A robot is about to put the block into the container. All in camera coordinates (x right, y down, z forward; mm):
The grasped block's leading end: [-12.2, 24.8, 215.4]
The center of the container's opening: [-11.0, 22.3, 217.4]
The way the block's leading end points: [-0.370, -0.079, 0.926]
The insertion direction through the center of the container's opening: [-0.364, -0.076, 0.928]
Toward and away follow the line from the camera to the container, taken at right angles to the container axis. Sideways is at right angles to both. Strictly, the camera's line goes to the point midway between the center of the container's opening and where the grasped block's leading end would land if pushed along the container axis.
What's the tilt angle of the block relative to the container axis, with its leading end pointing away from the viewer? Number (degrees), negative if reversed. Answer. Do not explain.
0
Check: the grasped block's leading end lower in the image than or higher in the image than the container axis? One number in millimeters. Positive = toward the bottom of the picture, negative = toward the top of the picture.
3
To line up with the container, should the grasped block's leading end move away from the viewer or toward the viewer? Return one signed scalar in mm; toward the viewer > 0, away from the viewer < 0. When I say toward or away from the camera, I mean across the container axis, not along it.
0
